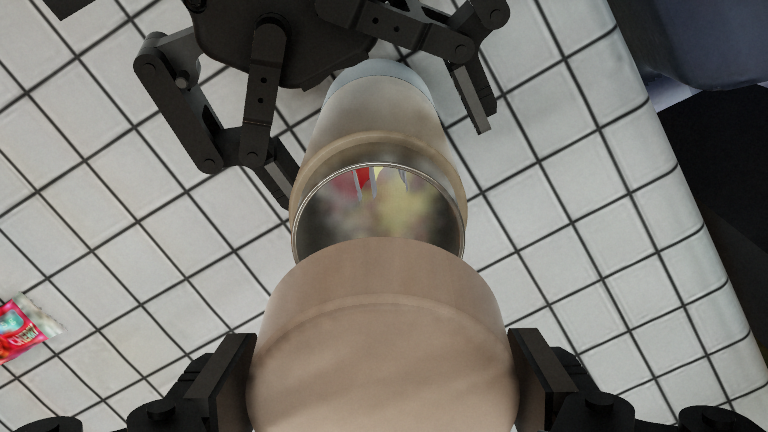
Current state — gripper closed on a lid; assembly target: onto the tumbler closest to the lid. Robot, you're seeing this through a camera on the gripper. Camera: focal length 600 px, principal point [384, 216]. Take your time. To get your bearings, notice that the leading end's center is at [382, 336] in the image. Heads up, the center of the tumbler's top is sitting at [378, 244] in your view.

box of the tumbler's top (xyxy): [290, 160, 466, 317]
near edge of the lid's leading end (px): [382, 235]
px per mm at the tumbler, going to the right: 3.1
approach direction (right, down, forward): [-0.01, -0.41, 0.91]
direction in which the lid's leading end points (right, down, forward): [0.00, -0.50, 0.87]
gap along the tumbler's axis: 40.0 mm
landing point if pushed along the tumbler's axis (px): [382, 264]

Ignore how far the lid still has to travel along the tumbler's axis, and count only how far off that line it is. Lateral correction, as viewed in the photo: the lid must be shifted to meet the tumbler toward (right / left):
Left

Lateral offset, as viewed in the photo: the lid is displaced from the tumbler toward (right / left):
Right

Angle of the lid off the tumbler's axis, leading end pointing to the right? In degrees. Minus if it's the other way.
0

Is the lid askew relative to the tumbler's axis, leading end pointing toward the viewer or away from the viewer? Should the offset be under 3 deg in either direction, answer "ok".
toward

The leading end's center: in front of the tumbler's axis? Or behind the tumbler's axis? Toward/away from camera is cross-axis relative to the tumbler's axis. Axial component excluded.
behind

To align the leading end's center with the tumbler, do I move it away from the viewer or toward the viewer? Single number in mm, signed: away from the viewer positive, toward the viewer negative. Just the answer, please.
-7.5
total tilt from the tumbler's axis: 6 deg
